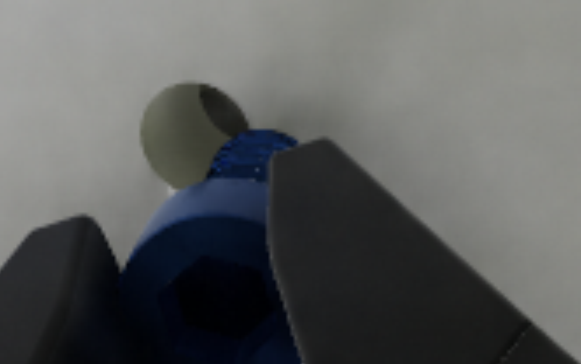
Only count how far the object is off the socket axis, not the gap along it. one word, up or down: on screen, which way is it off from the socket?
down
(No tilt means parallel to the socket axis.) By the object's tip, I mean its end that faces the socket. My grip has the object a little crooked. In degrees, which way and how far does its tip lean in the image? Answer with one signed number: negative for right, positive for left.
12°
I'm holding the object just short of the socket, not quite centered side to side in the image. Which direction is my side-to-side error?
Rightward.
